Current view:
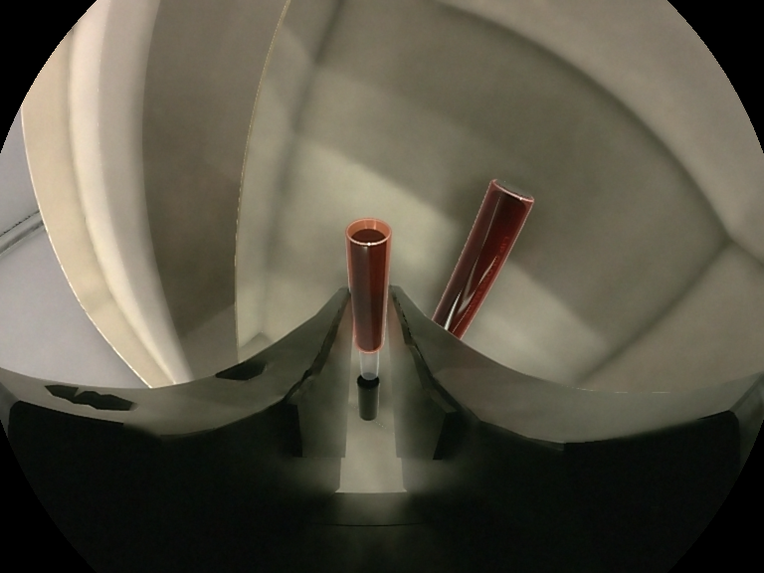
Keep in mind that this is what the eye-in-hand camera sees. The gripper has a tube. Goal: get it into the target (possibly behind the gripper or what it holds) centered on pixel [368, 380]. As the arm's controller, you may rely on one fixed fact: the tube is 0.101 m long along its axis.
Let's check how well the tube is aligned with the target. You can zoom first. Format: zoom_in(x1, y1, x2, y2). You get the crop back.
zoom_in(330, 320, 430, 420)
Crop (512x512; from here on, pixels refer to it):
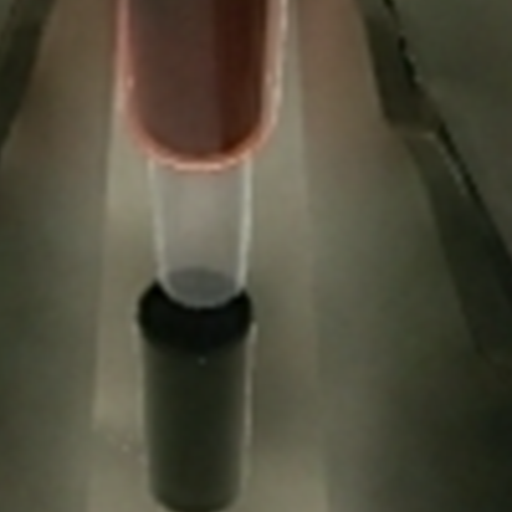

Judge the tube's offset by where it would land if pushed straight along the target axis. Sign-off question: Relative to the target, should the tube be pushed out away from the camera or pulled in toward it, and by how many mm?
In toward the camera, 3.8 mm

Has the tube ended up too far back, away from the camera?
Yes

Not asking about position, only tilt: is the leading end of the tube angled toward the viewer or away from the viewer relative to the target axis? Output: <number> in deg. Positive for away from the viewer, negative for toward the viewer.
13

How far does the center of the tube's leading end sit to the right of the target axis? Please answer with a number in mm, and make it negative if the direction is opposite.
0.8
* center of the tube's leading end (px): (202, 267)
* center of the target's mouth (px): (194, 311)
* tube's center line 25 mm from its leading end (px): (200, 161)
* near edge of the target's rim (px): (194, 352)
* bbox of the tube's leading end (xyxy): [157, 228, 246, 308]
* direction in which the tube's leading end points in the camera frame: [-0.03, 0.69, 0.73]
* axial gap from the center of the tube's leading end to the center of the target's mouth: 3.6 mm
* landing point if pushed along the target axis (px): (202, 286)
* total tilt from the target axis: 13 degrees
